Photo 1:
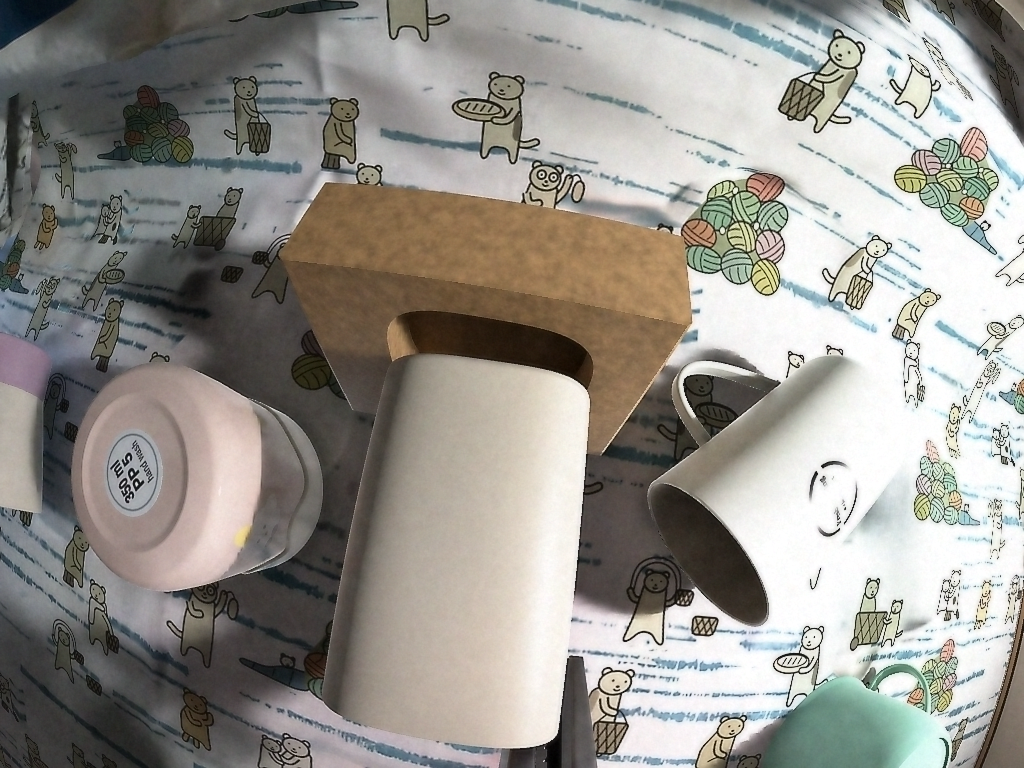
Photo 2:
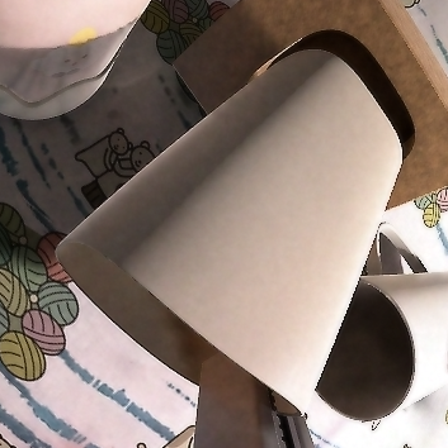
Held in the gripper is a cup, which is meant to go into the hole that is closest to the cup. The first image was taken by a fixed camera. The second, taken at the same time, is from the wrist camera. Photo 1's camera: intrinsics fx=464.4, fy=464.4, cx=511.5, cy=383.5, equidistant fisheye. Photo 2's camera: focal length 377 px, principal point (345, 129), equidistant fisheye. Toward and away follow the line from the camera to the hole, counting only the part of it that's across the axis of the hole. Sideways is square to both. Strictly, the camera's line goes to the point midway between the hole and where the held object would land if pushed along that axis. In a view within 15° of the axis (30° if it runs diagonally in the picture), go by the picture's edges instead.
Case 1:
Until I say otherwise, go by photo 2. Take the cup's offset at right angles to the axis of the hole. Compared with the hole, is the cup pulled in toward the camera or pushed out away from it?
Pushed out

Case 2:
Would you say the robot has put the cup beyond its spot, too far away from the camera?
Yes

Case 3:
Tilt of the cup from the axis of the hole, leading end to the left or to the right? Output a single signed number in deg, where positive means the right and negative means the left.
0.6

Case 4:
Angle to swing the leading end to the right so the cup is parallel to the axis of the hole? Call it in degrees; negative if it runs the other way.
-0.6

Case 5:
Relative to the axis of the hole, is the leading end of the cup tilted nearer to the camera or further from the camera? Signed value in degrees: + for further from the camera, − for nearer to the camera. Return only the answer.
-7.5
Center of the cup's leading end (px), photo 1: (488, 396)
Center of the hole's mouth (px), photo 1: (487, 377)
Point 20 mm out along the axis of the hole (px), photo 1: (475, 430)
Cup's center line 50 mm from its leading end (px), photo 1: (465, 542)
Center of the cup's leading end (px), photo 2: (316, 130)
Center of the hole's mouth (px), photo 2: (324, 119)
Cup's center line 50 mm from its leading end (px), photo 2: (256, 209)
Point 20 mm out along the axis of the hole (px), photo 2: (308, 140)
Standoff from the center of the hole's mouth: 5.1 mm
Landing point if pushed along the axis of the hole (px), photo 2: (320, 125)
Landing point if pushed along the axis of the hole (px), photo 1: (491, 383)
